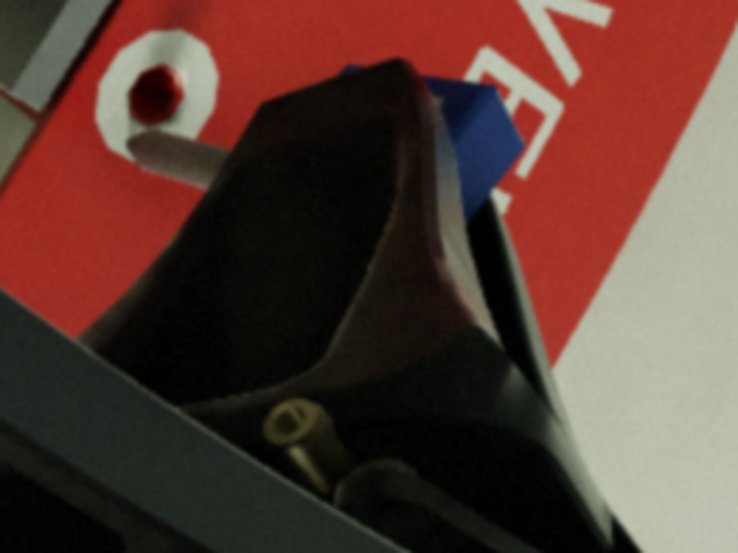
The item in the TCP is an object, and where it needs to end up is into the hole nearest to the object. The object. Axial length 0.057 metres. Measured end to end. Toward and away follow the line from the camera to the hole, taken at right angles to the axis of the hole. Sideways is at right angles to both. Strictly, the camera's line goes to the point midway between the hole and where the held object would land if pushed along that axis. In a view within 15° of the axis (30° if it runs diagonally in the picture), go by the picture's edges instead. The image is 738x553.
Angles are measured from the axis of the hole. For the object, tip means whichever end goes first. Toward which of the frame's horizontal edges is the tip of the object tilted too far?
Toward the bottom edge
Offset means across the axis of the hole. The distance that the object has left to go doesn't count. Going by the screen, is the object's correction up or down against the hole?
The correction is up on the screen.
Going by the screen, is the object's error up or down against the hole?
The error is down on the screen.
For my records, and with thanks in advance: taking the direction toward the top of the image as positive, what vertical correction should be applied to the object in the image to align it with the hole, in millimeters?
+7.8 mm
